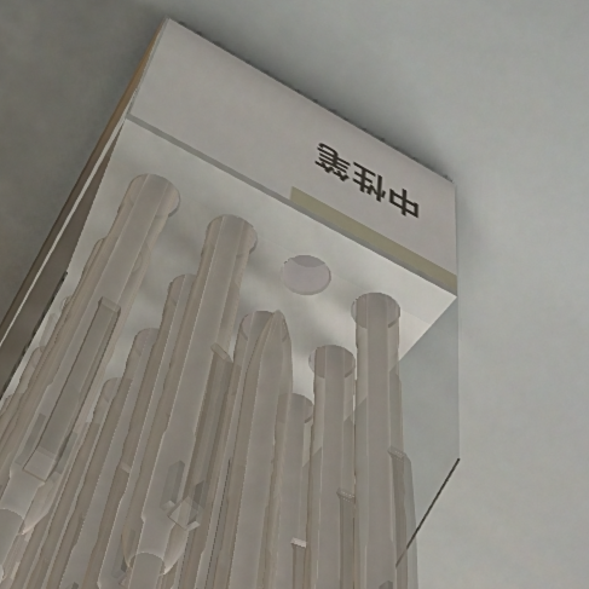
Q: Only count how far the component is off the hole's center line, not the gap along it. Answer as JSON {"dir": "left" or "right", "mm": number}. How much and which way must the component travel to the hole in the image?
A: {"dir": "right", "mm": 4.4}
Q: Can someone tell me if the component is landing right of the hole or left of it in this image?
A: It's landing left of it.
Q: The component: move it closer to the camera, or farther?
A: Closer
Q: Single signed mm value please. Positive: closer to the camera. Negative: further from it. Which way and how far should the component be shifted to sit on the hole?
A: 3.4
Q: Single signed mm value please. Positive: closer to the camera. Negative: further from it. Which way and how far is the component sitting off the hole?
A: -3.4
